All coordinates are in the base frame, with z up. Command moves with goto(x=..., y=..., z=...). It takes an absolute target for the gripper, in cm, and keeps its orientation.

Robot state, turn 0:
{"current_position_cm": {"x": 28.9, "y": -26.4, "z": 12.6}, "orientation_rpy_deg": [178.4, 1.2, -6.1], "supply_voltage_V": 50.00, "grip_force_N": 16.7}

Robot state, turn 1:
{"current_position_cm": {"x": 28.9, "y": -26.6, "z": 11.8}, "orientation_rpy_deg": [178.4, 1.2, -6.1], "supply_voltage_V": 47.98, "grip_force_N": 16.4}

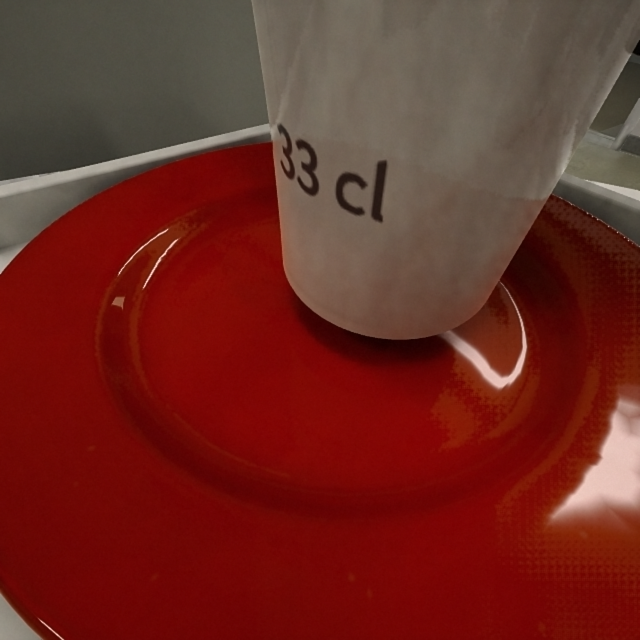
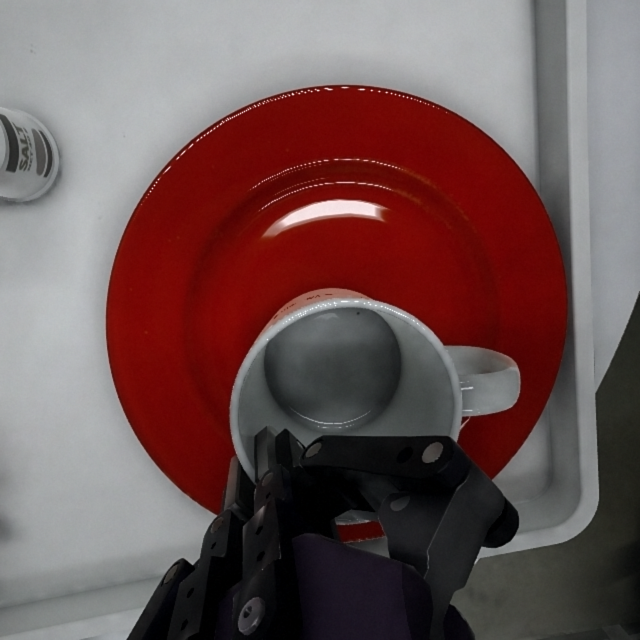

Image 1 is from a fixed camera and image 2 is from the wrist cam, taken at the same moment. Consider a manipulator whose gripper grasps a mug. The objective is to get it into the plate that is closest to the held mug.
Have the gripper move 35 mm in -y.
goto(x=28.9, y=-30.1, z=11.8)
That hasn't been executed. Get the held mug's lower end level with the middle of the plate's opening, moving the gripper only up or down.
goto(x=28.9, y=-26.6, z=11.1)
